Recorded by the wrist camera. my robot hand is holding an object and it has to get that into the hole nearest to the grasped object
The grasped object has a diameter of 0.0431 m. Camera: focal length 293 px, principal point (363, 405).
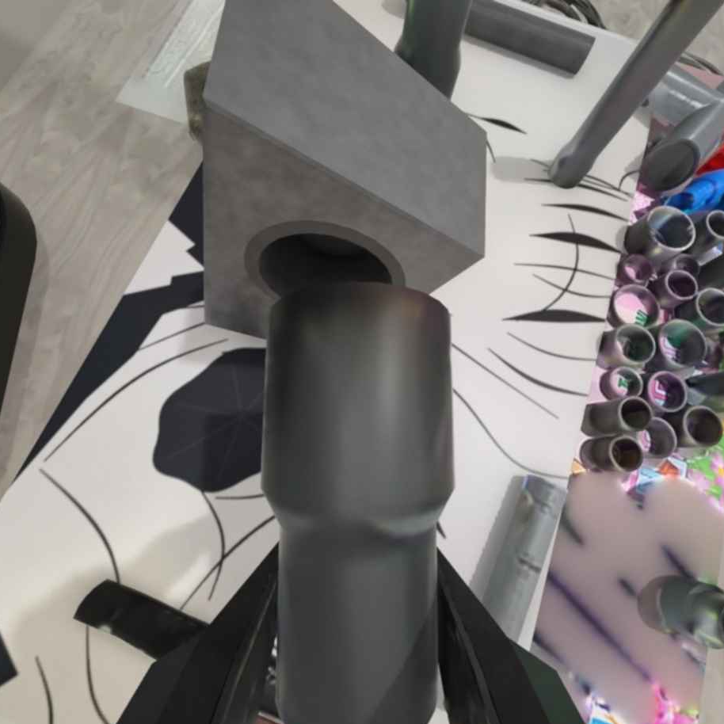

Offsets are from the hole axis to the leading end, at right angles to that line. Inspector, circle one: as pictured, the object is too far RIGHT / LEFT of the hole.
Right

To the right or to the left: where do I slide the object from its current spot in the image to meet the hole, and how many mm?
To the left, 10.8 mm

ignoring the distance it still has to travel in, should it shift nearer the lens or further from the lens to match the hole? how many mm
further from the lens, 28.9 mm

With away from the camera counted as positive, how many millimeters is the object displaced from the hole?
-28.9 mm

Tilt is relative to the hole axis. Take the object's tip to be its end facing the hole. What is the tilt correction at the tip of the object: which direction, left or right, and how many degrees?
Right, 5°

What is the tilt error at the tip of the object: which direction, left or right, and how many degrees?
Left, 5°

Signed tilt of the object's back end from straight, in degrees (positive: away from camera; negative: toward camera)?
+3°
